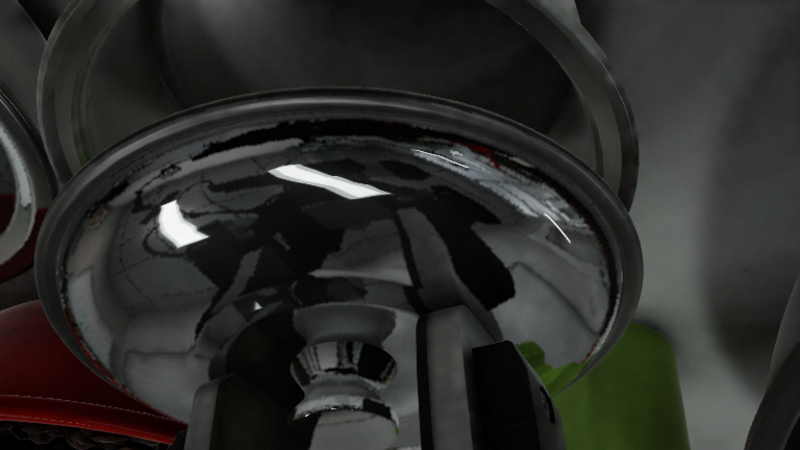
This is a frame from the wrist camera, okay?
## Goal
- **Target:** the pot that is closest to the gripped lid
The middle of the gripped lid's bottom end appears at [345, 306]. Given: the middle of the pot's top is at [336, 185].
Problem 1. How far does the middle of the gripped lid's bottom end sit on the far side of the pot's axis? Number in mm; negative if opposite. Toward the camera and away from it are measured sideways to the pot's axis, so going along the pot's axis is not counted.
6
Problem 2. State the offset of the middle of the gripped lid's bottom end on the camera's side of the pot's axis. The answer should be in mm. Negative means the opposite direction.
-6
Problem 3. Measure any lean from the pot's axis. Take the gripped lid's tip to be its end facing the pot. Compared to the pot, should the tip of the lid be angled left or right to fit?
Right.
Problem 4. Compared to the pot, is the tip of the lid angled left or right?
Left.
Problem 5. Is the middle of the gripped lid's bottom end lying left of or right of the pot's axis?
right
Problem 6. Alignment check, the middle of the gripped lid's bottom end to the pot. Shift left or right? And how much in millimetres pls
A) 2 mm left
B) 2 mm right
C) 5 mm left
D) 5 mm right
C
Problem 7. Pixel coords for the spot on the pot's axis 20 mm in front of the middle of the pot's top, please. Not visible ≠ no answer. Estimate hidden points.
[319, 278]
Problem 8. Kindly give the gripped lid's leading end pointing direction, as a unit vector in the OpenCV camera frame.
[-0.02, -0.77, 0.64]
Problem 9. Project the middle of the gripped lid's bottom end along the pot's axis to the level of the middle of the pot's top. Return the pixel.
[360, 212]
